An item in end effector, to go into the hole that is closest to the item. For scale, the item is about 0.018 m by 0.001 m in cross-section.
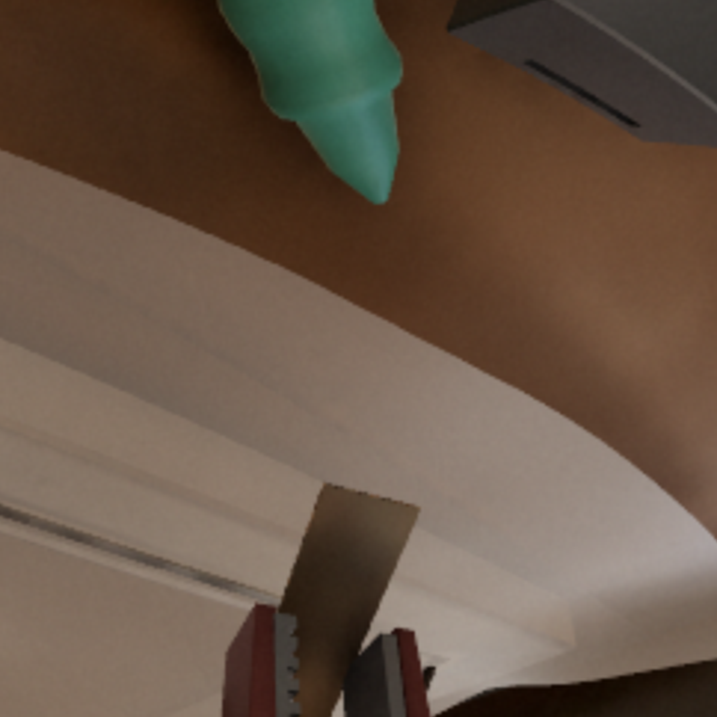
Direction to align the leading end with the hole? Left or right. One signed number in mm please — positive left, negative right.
-6.7
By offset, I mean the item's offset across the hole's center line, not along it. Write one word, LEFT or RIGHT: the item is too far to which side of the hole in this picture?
LEFT
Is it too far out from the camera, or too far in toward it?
Too far out from the camera, 9.4 mm.
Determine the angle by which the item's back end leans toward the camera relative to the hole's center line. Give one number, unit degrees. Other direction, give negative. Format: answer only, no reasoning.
1
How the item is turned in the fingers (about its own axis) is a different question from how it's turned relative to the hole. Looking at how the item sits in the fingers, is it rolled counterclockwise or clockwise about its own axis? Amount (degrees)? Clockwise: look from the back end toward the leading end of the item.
Counterclockwise, 1°
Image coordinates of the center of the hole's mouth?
[584, 93]
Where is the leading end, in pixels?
[373, 495]
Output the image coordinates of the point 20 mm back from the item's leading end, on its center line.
[334, 593]
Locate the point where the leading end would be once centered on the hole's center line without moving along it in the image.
[404, 529]
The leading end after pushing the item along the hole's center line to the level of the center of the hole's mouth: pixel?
[534, 92]
